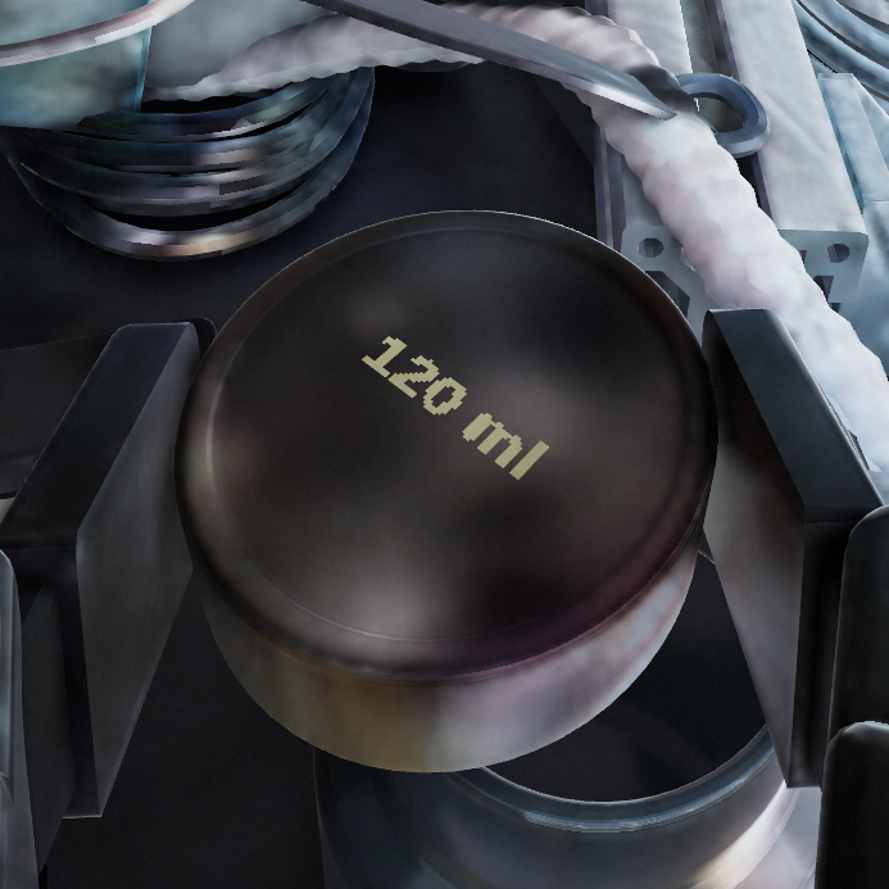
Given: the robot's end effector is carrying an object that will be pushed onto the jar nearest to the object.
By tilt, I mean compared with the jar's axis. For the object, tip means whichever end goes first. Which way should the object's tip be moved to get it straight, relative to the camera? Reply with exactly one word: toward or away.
toward

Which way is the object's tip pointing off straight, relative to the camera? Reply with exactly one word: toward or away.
away

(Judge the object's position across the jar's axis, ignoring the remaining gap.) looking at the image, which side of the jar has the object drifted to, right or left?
left

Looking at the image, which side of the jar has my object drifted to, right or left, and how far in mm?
Left, 14.9 mm

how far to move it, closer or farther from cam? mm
closer, 1.0 mm

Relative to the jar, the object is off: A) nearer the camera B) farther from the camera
B

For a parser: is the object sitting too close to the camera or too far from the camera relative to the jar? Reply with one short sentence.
It is too far from the camera.
